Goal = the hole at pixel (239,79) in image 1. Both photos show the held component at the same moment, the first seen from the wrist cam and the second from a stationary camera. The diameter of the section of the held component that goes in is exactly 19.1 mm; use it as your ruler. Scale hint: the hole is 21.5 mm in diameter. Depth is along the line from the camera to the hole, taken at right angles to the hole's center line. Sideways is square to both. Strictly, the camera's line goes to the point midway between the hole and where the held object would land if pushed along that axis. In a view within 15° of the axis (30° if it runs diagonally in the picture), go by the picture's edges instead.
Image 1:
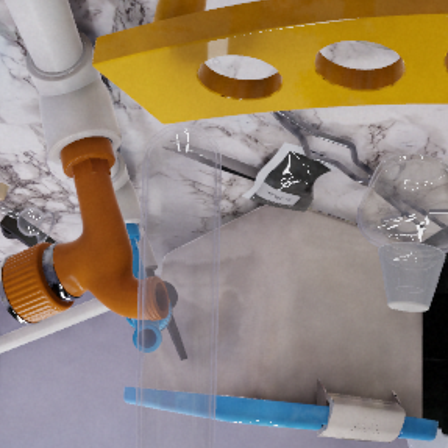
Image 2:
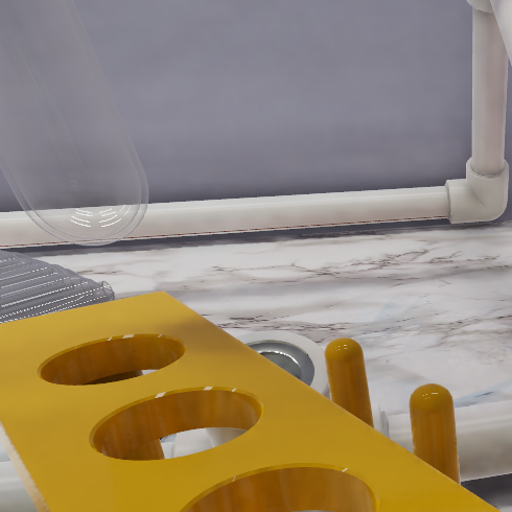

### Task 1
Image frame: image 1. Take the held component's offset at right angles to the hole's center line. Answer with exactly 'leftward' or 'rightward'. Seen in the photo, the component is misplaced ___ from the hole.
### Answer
leftward
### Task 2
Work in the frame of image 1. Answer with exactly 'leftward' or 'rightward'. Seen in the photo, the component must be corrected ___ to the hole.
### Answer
rightward
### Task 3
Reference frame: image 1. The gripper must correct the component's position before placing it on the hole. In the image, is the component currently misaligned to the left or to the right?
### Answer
To the left
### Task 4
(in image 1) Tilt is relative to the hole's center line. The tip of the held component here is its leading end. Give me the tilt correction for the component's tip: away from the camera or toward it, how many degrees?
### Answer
Away from the camera, 7°
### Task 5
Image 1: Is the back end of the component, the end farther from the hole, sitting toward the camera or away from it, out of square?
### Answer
Away from it
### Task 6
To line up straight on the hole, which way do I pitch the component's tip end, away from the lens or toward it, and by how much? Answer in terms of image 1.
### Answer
Away from the lens, 7°
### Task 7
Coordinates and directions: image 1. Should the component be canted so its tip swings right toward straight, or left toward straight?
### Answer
Right
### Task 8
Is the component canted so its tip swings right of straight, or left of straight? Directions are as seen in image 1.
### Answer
Left
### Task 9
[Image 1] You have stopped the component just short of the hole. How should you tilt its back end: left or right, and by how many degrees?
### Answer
Left, 6°
